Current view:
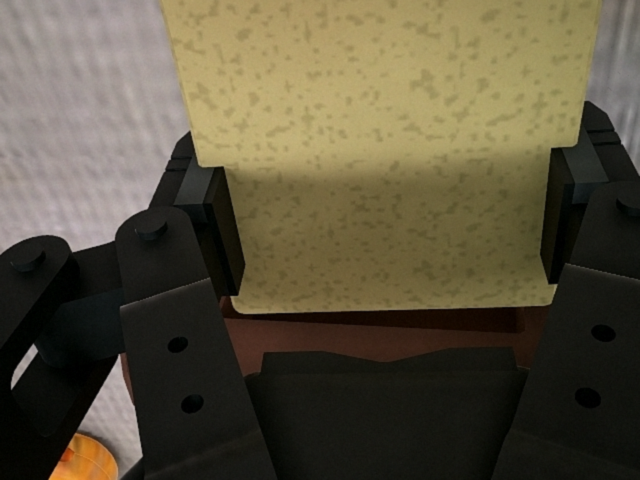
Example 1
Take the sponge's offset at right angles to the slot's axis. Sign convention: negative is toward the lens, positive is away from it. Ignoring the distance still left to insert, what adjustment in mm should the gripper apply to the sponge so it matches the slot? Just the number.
3
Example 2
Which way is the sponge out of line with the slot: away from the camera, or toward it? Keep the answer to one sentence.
It is out of line toward the camera.
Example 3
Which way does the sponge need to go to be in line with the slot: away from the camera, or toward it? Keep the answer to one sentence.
It needs to go away from the camera.
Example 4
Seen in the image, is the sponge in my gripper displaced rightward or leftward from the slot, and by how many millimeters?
Rightward, 4 mm
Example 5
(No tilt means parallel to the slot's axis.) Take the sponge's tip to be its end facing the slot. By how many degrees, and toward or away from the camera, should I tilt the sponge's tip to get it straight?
5 degrees, away from the camera.
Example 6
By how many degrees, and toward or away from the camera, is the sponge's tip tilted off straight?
5 degrees, toward the camera.
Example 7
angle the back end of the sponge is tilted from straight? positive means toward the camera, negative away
-5°
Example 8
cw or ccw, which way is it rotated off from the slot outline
ccw
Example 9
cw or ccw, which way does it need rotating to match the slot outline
cw
